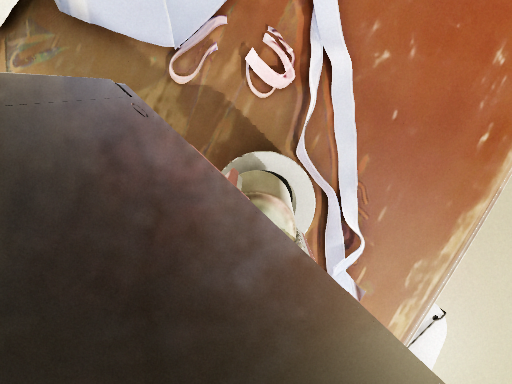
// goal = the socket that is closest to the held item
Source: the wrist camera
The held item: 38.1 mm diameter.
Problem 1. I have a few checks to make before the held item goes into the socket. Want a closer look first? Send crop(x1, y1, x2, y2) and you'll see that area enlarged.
crop(190, 130, 330, 270)
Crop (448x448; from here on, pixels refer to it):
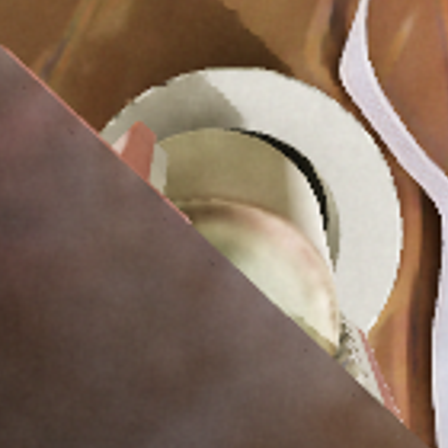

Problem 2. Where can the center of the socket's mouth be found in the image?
(233, 236)

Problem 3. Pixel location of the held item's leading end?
(212, 232)

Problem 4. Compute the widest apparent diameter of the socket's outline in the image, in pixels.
214 px

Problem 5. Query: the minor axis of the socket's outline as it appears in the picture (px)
211 px

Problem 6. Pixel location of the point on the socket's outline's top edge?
(233, 128)

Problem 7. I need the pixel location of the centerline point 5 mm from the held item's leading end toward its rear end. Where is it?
(212, 242)

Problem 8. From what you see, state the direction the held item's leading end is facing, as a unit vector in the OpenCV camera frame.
[0.02, -0.30, 0.95]

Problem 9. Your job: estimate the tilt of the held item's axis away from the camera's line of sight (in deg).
19°

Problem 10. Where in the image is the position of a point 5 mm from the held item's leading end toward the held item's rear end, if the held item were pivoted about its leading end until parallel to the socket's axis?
(212, 236)

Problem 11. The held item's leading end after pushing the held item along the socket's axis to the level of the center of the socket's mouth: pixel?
(213, 227)

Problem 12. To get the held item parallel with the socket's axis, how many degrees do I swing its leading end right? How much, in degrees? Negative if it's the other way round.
-1

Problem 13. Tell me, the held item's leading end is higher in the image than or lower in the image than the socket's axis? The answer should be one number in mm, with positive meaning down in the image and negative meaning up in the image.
-1.6

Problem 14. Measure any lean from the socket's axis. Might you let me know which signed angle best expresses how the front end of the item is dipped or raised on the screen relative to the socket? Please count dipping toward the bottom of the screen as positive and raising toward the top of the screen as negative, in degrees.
-11°
